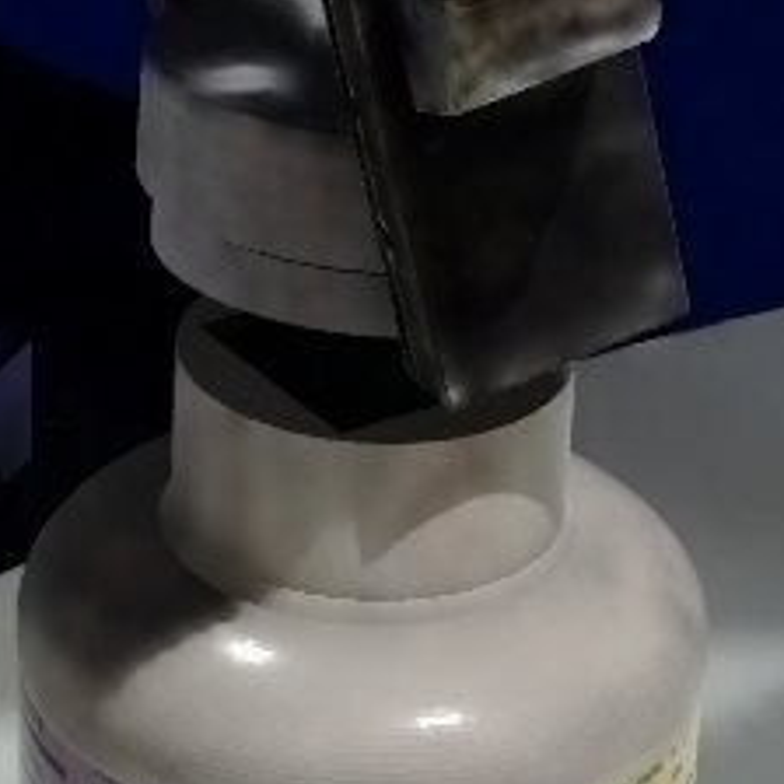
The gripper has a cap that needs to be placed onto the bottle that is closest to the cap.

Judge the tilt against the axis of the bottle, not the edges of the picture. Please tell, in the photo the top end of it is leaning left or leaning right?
right

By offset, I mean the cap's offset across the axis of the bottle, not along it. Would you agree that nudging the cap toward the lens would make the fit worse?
No

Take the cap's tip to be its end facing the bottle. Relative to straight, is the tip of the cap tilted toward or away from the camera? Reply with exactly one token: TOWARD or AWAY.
TOWARD

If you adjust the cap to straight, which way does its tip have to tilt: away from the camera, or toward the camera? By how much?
Away from the camera, 5 degrees
